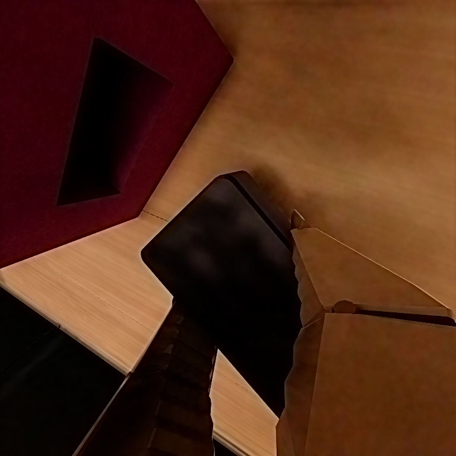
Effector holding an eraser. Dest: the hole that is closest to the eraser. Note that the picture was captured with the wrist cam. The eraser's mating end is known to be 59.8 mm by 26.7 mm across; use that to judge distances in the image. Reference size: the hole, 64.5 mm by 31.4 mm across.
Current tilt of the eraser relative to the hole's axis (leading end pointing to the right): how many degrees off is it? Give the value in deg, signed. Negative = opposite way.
3

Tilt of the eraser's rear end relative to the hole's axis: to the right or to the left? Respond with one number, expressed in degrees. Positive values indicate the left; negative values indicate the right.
3
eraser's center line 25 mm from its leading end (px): x=223, y=252
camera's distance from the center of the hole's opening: 9.3 cm
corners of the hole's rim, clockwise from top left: x=94, y=35, x=174, y=82, x=120, y=193, x=55, y=206
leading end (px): x=188, y=211

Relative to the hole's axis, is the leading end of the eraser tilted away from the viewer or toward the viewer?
toward
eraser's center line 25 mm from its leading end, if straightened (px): x=226, y=251
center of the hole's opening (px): x=113, y=146
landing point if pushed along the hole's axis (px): x=127, y=147

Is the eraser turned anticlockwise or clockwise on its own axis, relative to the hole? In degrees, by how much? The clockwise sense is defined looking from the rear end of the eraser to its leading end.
clockwise, 1°

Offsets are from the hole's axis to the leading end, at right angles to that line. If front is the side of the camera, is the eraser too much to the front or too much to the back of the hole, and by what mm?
Too much to the back, 5.4 mm.
